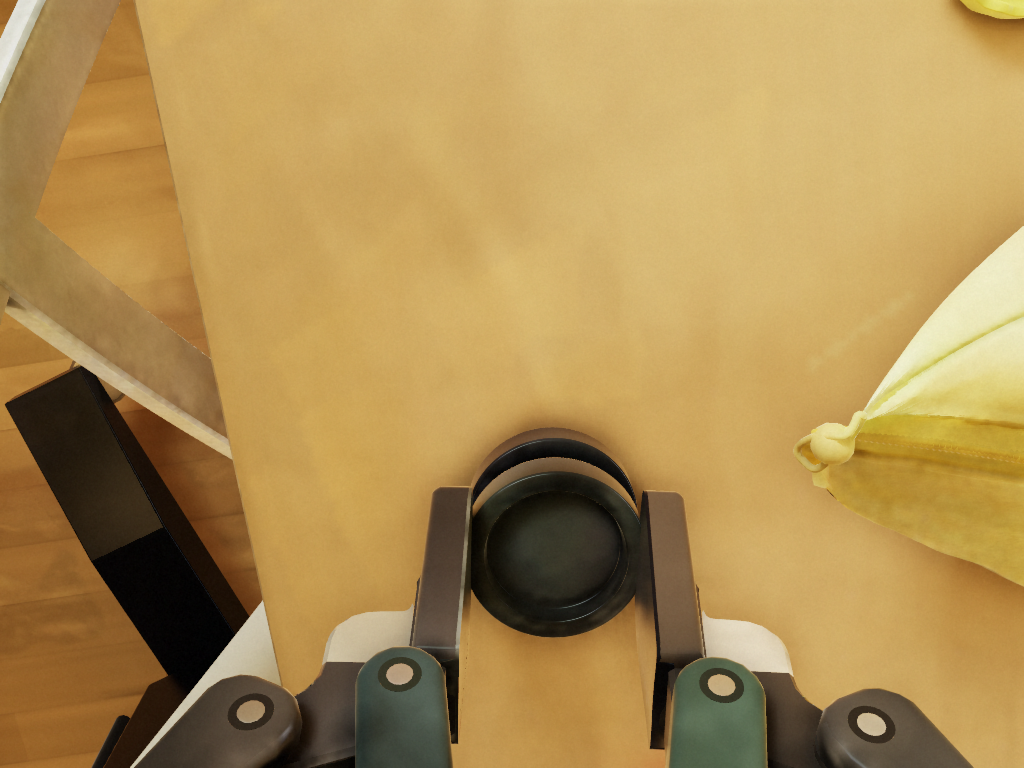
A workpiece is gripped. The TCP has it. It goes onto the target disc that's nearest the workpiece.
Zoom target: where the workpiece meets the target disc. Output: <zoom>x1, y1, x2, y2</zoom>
<zoom>450, 330, 740, 620</zoom>
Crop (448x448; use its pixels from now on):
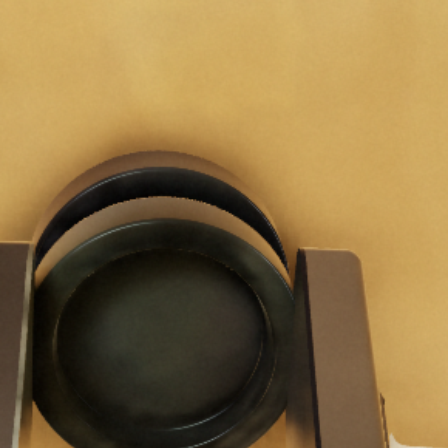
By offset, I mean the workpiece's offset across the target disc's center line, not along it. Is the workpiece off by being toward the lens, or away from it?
Away from the lens, 0.8 mm.
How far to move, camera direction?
0.8 mm toward the camera.
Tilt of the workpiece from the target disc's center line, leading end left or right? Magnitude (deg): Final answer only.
right, 1°
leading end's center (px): [159, 322]
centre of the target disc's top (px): [158, 294]
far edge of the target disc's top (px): [177, 414]
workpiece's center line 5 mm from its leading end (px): [162, 342]
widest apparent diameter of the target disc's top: 264 px
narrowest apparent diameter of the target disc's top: 244 px
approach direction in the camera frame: [-0.02, -0.26, 0.96]
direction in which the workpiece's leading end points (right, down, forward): [-0.01, -0.30, 0.95]
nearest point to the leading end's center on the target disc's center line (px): [162, 316]
